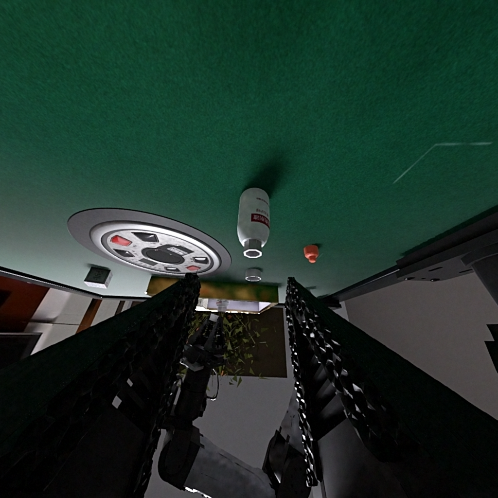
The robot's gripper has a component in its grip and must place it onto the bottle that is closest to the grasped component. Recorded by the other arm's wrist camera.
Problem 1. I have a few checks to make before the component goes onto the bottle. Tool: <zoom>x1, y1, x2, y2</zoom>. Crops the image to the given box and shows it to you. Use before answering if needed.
<zoom>170, 270, 270, 370</zoom>
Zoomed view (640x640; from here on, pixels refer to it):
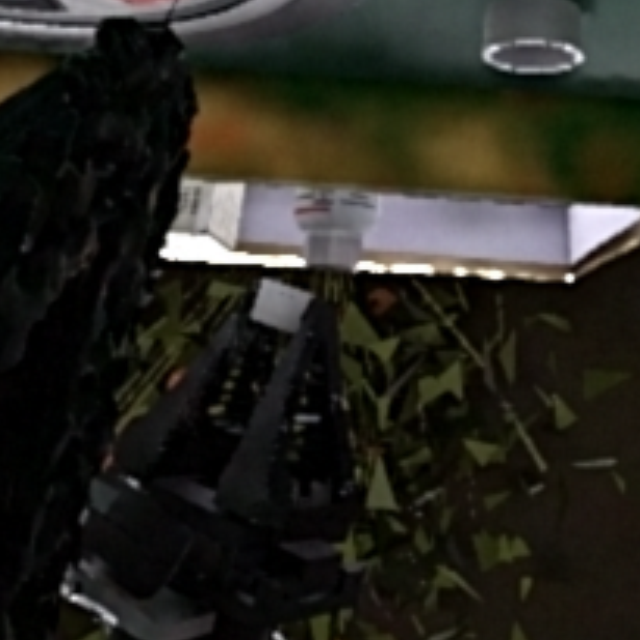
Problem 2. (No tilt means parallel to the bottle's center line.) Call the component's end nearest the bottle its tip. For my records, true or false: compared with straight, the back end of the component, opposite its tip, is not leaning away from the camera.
False
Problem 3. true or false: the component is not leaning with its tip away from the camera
true
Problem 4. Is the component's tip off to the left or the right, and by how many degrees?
The right, 14.1°
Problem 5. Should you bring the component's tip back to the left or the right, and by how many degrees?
The left, 14.1°
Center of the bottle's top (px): [330, 267]
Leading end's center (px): [298, 290]
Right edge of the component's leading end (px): [332, 301]
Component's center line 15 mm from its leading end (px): [284, 327]
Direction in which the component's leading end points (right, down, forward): [0.29, -0.86, 0.43]
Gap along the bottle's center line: 9 mm
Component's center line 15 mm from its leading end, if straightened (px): [293, 329]
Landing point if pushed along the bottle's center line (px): [300, 268]
